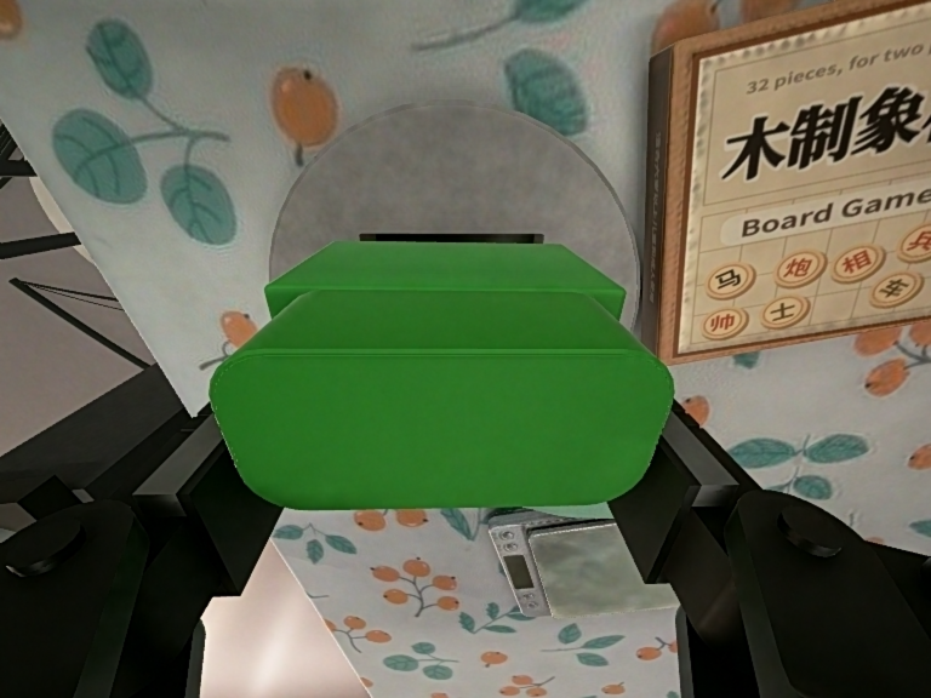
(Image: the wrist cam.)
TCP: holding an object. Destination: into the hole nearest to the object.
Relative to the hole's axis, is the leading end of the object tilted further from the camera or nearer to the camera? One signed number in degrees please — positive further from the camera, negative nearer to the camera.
0
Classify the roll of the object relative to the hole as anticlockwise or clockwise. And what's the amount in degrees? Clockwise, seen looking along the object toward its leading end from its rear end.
clockwise, 1°
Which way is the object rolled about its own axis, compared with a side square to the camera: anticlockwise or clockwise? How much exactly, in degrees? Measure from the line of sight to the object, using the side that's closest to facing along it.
0°
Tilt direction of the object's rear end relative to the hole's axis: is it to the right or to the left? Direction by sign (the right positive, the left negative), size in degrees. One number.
4
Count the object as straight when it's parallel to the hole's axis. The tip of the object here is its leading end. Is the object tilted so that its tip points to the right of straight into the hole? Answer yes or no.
no
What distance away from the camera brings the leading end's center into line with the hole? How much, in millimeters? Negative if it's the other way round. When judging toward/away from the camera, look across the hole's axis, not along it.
3.8
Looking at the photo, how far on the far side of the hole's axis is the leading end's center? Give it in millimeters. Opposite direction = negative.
-3.8
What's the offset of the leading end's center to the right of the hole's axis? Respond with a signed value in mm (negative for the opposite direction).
0.3
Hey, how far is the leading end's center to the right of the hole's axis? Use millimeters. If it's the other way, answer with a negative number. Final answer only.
0.3
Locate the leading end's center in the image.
(449, 346)
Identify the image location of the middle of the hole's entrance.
(452, 320)
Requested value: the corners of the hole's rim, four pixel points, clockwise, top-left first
(358, 233), (544, 233), (528, 390), (380, 388)
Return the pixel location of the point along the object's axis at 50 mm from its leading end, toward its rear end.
(449, 473)
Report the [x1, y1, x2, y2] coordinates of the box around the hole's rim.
[358, 233, 544, 390]
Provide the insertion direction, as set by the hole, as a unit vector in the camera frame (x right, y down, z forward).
[0.03, -0.46, 0.89]
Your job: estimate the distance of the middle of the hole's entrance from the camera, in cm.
13.5 cm
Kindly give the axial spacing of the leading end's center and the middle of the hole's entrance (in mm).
29.6 mm
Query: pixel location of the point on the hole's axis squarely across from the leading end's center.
(447, 356)
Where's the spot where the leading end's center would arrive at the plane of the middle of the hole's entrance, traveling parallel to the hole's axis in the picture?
(454, 311)
